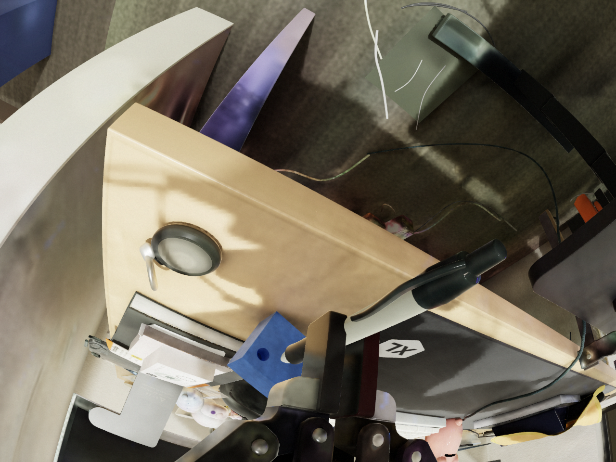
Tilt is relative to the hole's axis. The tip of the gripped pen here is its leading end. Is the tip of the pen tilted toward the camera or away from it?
away

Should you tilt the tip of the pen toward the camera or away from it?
toward

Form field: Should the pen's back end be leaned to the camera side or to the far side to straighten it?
The back end should be leaned 10° to the far side.

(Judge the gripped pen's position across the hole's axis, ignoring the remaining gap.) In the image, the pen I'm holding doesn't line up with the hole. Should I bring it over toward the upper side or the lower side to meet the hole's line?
upper

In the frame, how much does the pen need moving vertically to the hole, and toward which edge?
7.6 mm, toward the top edge
